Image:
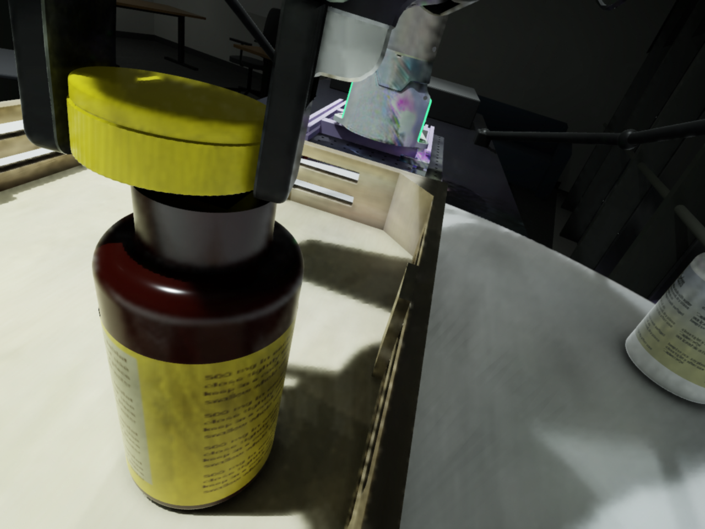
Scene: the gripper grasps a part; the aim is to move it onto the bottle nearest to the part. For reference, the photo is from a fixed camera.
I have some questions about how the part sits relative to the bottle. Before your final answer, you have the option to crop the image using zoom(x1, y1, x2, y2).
zoom(10, 10, 340, 340)
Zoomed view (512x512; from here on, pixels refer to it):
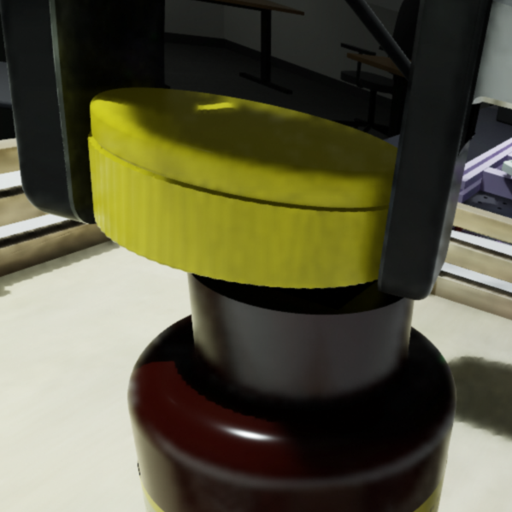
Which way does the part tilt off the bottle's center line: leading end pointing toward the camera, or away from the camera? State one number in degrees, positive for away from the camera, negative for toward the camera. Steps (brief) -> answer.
Leading end at (263, 231)
10 mm back along its center line: (267, 161)
If it were straight, that would be at (262, 161)
The difference has a component of 1.1 px away from the camera
At about 2.13 px/mm, that's 1.1 / 2.13 = 0.5 mm
Its back end leans asin(0.5 / 10) = 3° that way, so its leading end points toward the camera
=> -3
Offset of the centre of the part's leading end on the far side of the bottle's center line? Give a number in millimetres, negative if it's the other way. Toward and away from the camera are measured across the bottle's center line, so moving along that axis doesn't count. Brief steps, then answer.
Leading end at (263, 231), bottle at (308, 263)
Gap along the axis ≈ 3.3 mm
Pushed straight on, it lands at (264, 253)
Its miss has a component of 6.3 px away from the camera
Scale that way ≈ 2.76 px/mm
Offset = 6.3 / 2.76 = 2.3 mm
=> 2.3
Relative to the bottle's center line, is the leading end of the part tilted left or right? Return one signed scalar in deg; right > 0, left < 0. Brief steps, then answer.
Leading end at (263, 231)
10 mm back along its center line: (267, 161)
If it were straight, that would be at (262, 161)
The difference has a component of 4.9 px right
At about 8.03 px/mm, that's 4.9 / 8.03 = 0.6 mm
Its back end leans asin(0.6 / 10) = 3° that way, so its leading end points left
=> -3
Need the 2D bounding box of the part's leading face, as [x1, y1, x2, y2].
[94, 186, 402, 289]
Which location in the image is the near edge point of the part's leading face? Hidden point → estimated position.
(259, 287)
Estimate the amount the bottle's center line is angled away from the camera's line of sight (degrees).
66°
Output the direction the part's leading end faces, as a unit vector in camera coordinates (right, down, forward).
[-0.25, 0.84, 0.48]
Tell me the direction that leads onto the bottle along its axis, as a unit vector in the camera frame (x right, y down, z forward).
[-0.22, 0.81, 0.54]
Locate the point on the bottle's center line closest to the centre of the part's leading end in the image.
(309, 241)
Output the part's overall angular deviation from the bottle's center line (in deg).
5°
